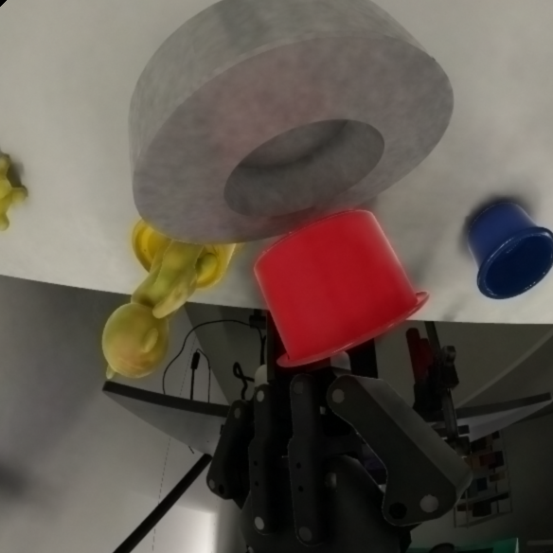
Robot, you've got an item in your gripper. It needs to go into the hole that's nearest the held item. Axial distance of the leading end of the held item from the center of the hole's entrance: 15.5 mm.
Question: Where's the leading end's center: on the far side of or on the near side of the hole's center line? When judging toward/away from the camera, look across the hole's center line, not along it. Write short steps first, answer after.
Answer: Leading end at (312, 239), hole at (307, 176)
Gap along the axis ≈ 15.5 mm
Pushed straight in, it lands at (300, 208)
Its miss has a component of 26.8 px to the far side
Scale that way ≈ 0.98 px/mm
Offset = 26.8 / 0.98 = 27.3 mm
Final answer: far side

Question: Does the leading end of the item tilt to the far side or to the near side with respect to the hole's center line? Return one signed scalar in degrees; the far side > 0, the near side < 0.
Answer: -1

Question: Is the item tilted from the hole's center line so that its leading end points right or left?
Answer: left
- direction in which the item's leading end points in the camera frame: [-0.41, -0.90, 0.11]
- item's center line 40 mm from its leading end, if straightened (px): (344, 326)
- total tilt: 5°
